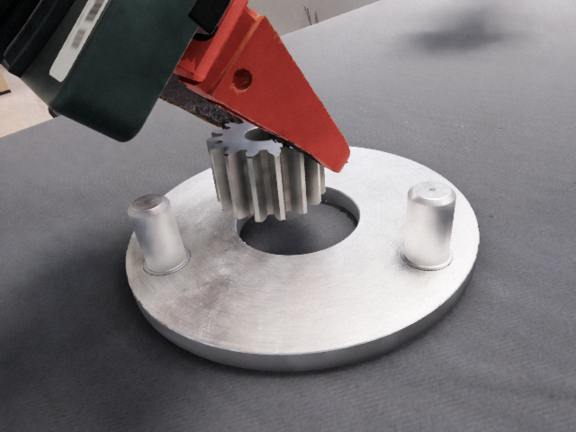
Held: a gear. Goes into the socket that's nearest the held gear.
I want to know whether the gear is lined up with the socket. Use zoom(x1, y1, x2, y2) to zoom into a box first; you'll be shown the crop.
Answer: zoom(130, 60, 400, 330)
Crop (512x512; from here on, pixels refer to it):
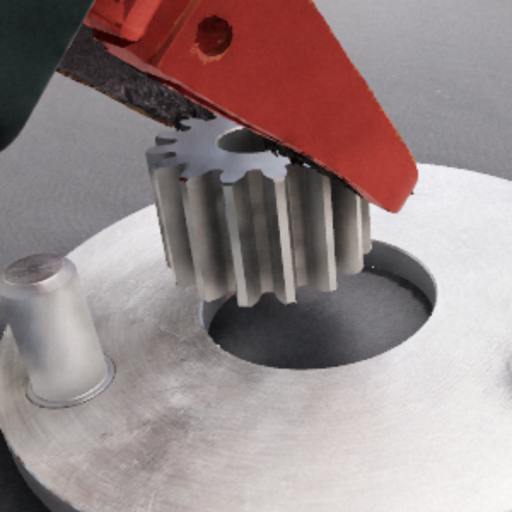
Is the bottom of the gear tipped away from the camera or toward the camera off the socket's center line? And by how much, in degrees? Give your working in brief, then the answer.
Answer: Bottom at x=269, y=253
20 mm back along its center line: x=259, y=163
If it were straight, that would be at x=256, y=165
The difference has a component of 1.1 px away from the camera
At about 2.07 px/mm, that's 1.1 / 2.07 = 0.5 mm
Its upper end leans asin(0.5 / 20) = 1° that way, so its bottom points toward the camera
Final answer: 1 deg toward
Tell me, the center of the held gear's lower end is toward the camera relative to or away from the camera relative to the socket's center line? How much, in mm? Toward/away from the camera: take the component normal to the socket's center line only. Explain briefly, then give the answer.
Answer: Bottom at x=269, y=253, socket at x=317, y=294
Gap along the axis ≈ 11.4 mm
Pushed straight in, it lands at x=275, y=298
Its miss has a component of 1.9 px away from the camera
Scale that way ≈ 2.53 px/mm
Offset = 1.9 / 2.53 = 0.8 mm
Final answer: 0.8 mm away
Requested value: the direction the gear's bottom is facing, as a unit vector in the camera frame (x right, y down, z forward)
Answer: [0.08, 0.85, 0.52]
